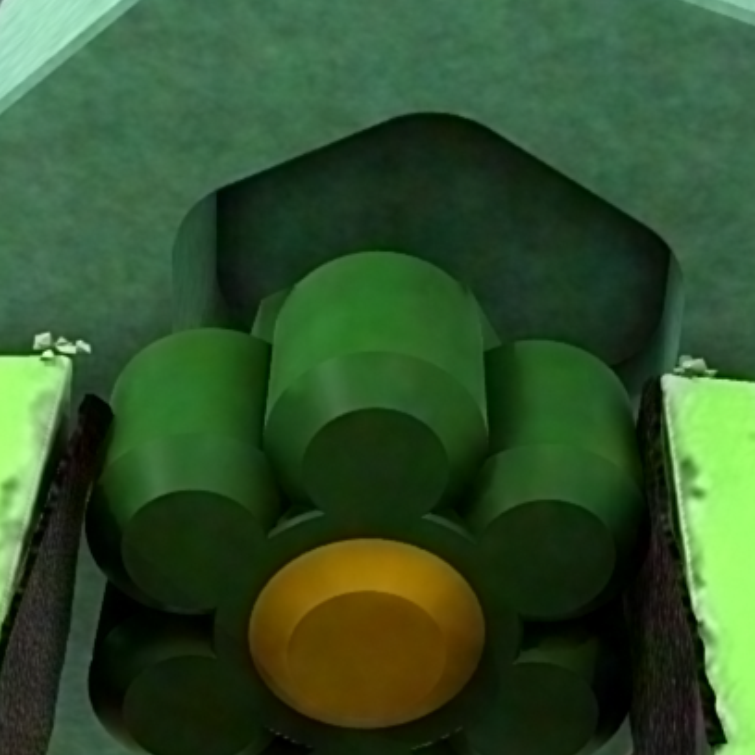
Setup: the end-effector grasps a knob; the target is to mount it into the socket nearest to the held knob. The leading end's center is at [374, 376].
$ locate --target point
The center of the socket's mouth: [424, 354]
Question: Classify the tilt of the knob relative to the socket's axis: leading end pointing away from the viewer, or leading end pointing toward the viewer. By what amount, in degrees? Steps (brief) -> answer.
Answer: Leading end at [374, 376]
30 mm back along its center line: [367, 616]
If it were straight, that would be at [325, 640]
The difference has a component of 28.3 px toward the viewer
At about 11.74 px/mm, that's 28.3 / 11.74 = 2.4 mm
Its rear end leans asin(2.4 / 30) = 5° that way, so its leading end points away from the viewer
Answer: Away, 5°
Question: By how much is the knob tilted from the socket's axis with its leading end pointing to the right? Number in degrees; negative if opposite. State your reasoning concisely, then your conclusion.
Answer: Leading end at [374, 376]
30 mm back along its center line: [367, 616]
If it were straight, that would be at [325, 640]
The difference has a component of 38.0 px to the right
At about 15.49 px/mm, that's 38.0 / 15.49 = 2.5 mm
Its rear end leans asin(2.5 / 30) = 5° that way, so its leading end points to the left
Answer: -5
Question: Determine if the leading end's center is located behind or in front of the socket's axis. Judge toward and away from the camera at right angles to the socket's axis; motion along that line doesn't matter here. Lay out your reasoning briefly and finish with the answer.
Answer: Leading end at [374, 376], socket at [424, 354]
Gap along the axis ≈ 2.8 mm
Pushed straight in, it lands at [377, 356]
Its miss has a component of 9.4 px away from the viewer
Scale that way ≈ 10.62 px/mm
Offset = 9.4 / 10.62 = 0.9 mm
Answer: Behind
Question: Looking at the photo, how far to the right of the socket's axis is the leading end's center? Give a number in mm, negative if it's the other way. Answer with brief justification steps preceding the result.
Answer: Leading end at [374, 376], socket at [424, 354]
Gap along the axis ≈ 2.8 mm
Pushed straight in, it lands at [377, 356]
Its miss has a component of 46.0 px to the left
Scale that way ≈ 12.94 px/mm
Offset = 46.0 / 12.94 = 3.6 mm
Answer: -3.6
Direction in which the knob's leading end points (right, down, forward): [-0.09, -0.45, 0.89]
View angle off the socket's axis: 35°
